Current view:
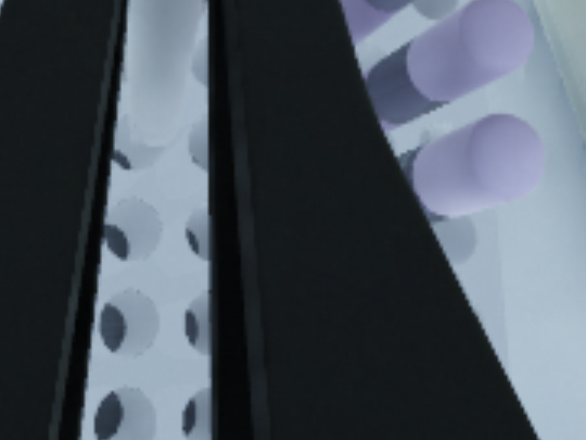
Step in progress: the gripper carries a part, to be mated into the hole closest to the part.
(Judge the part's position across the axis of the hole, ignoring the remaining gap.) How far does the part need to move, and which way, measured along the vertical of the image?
3 mm toward the bottom
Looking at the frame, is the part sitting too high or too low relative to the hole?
Too high
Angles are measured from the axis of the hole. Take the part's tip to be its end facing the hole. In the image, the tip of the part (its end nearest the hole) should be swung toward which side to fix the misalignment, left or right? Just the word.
left
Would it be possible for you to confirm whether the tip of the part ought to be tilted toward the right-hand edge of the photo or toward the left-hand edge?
It ought to be tilted toward the left-hand edge.
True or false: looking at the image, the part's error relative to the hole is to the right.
True
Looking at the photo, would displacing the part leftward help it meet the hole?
Yes
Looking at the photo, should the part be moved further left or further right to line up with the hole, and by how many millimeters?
Further left, 3 mm
